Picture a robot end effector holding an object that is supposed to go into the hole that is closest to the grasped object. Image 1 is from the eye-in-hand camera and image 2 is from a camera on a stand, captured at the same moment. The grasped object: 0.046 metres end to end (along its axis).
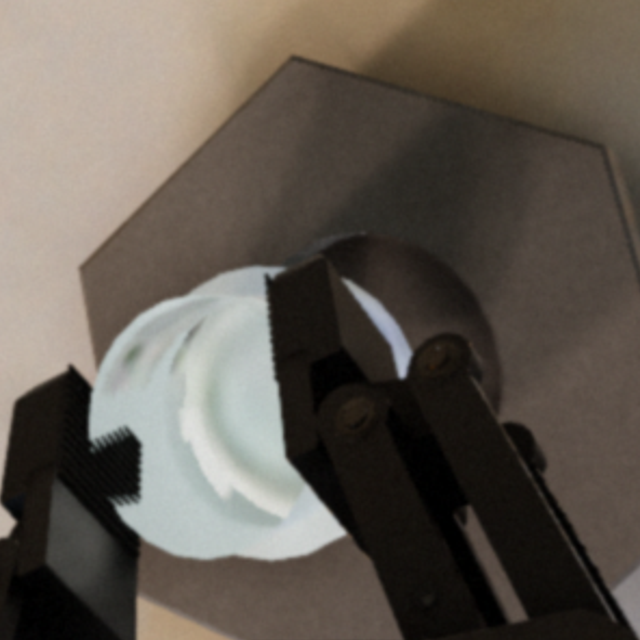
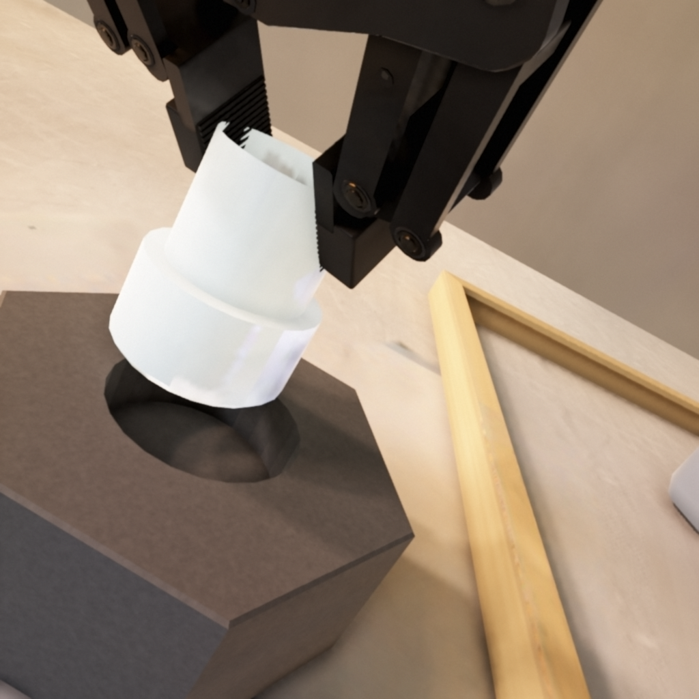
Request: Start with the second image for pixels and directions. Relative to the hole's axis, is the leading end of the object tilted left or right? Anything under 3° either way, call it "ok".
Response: ok

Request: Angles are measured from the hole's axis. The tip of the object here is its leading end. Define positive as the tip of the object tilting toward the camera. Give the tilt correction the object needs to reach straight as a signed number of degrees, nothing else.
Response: -2.1

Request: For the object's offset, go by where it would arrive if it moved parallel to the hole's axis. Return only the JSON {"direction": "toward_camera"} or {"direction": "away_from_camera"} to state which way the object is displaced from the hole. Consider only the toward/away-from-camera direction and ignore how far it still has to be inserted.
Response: {"direction": "away_from_camera"}
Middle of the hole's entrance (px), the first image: [364, 375]
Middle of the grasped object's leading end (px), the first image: [303, 399]
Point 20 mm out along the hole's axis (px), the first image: [333, 389]
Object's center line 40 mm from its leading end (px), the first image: [213, 425]
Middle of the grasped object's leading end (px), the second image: [197, 357]
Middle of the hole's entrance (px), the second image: [208, 410]
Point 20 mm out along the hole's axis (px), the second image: [245, 335]
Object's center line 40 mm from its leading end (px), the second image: [278, 187]
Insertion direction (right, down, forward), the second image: [-0.46, 0.79, 0.41]
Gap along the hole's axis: 8.2 mm
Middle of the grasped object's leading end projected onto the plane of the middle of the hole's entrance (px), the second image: [184, 386]
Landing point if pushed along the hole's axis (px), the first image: [317, 393]

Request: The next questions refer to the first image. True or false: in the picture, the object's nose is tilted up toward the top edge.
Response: False
